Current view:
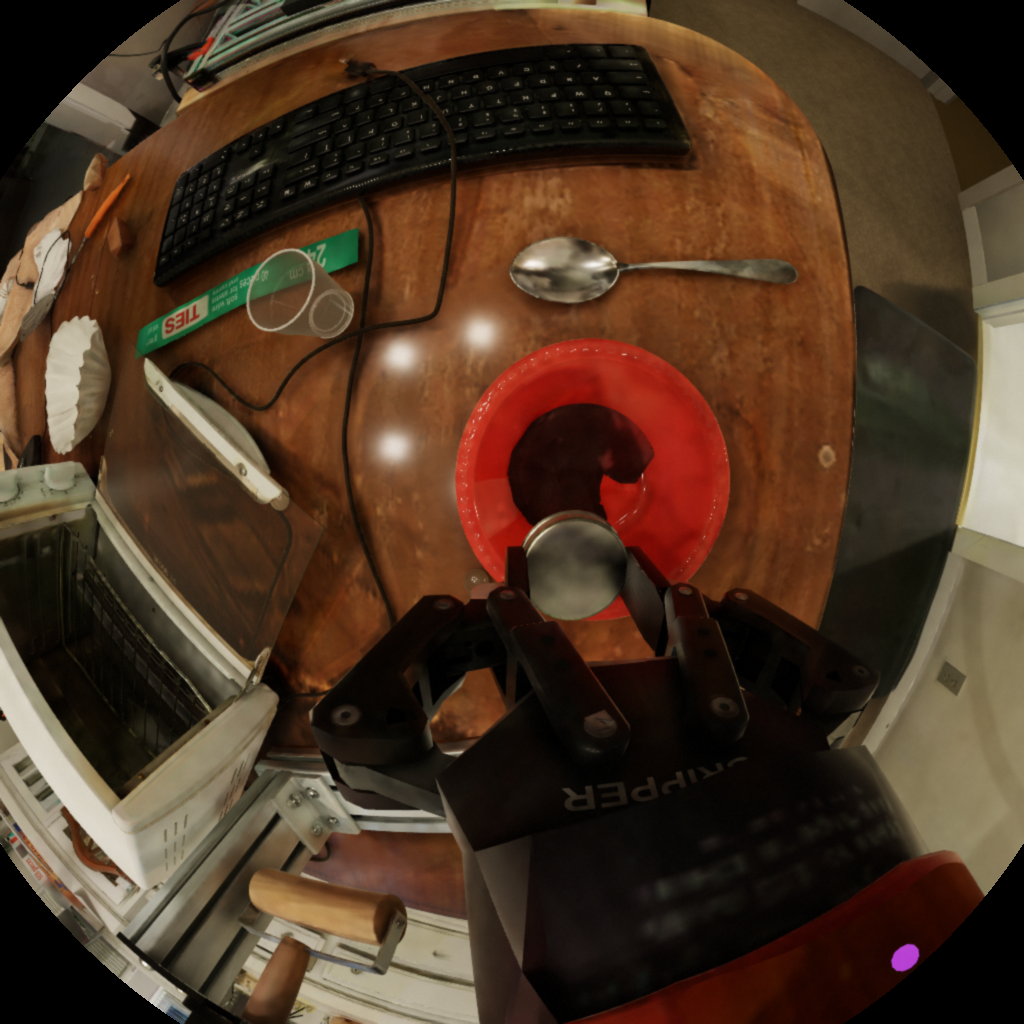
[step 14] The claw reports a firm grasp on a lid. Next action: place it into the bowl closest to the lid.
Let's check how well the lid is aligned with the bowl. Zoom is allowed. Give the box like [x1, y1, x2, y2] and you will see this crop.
[200, 220, 800, 820]
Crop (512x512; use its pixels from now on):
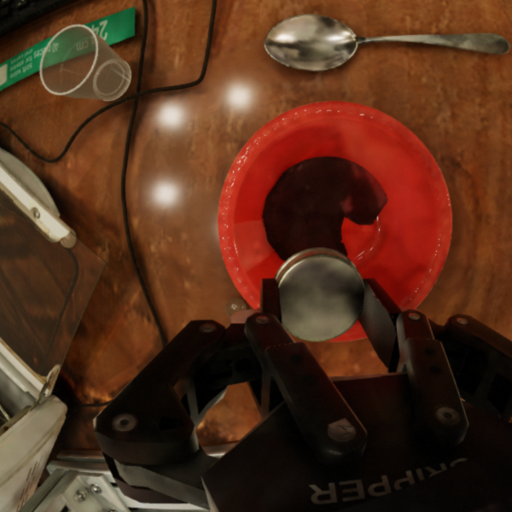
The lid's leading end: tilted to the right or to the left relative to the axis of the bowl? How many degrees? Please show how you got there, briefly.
Leading end at (317,292)
10 mm back along its center line: (320,299)
If it were straight, that would be at (317,299)
The difference has a component of 3.3 px to the right
At about 2.17 px/mm, that's 3.3 / 2.17 = 1.5 mm
Its tail end leans asin(1.5 / 10) = 9° that way, so its leading end points to the left
Answer: Left, 9 degrees
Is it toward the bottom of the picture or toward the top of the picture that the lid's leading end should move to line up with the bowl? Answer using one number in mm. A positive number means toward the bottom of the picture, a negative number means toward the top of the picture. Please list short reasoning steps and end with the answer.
Leading end at (317,292), bowl at (339,225)
Gap along the axis ≈ 40.6 mm
Pushed straight in, it lands at (315,272)
Its miss has a component of 47.4 px toward the bottom of the picture
Scale that way ≈ 1.68 px/mm
Offset = 47.4 / 1.68 = 28.2 mm
Answer: -28.2
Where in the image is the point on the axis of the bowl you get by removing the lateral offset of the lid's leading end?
(346,235)
